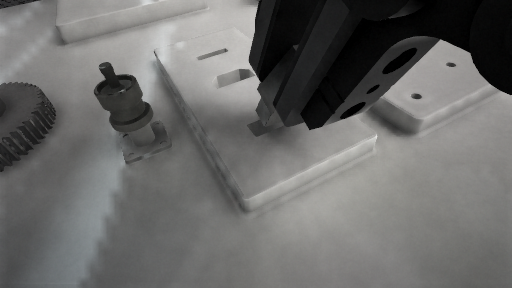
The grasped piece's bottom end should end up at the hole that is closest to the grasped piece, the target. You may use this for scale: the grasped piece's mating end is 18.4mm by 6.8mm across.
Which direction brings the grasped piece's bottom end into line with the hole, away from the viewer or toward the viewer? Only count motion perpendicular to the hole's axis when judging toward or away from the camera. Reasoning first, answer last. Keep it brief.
Leading end at [283, 111], hole at [275, 120]
Gap along the axis ≈ 5.9 mm
Pushed straight in, it lands at [283, 125]
Its miss has a component of 4.8 px toward the viewer
Scale that way ≈ 1.81 px/mm
Offset = 4.8 / 1.81 = 2.7 mm
Answer: away
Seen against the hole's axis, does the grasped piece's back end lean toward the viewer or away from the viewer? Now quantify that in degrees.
toward, 17°
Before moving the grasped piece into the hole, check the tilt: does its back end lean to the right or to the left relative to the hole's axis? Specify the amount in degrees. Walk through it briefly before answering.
Leading end at [283, 111]
10 mm back along its center line: [294, 93]
If it were straight, that would be at [282, 86]
The difference has a component of 11.0 px to the right
At about 3.26 px/mm, that's 11.0 / 3.26 = 3.4 mm
Its back end leans asin(3.4 / 10) = 20° that way, so its leading end points to the left
Answer: right, 20°
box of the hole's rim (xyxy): [246, 106, 303, 136]
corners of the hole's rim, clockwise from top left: [246, 124], [292, 106], [303, 116], [256, 136]
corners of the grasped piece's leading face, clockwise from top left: [255, 110], [300, 98], [309, 113], [264, 127]
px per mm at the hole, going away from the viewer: 1.8
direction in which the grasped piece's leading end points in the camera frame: [-0.25, 0.46, 0.85]
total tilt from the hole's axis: 26°
